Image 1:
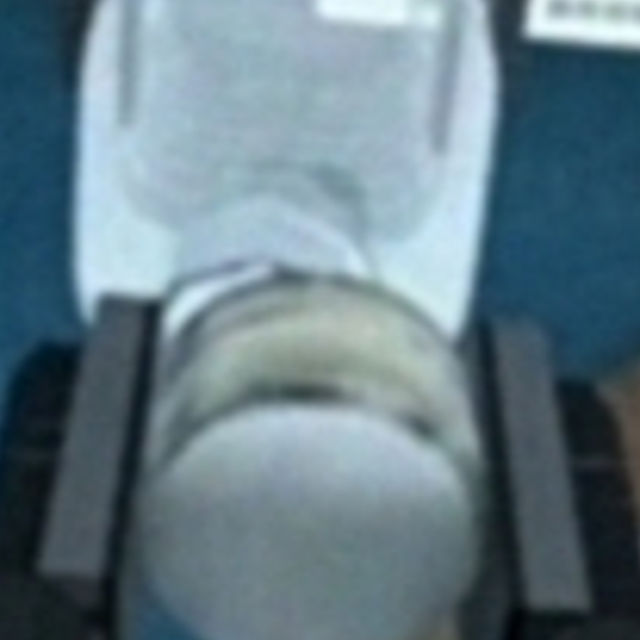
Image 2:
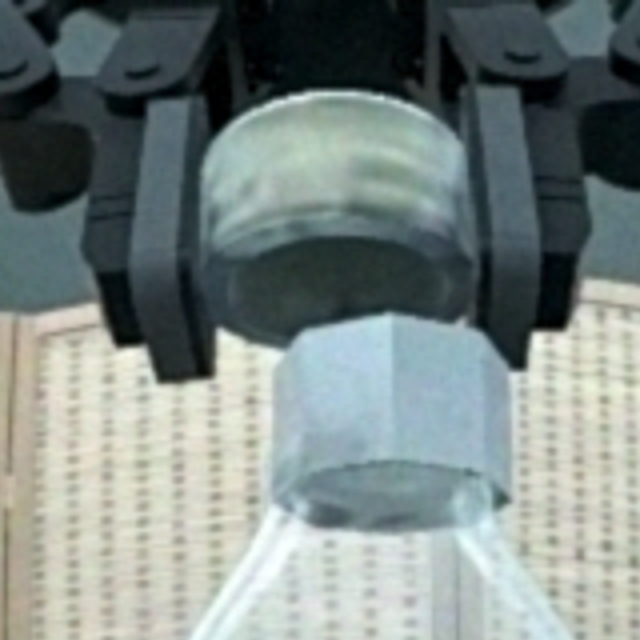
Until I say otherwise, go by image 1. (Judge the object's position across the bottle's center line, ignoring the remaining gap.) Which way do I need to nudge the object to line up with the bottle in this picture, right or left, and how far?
Left, 5.8 mm
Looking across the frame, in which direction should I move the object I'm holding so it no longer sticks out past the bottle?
To the left.
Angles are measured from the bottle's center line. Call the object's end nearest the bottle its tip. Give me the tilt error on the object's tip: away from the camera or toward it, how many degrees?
Toward the camera, 3°
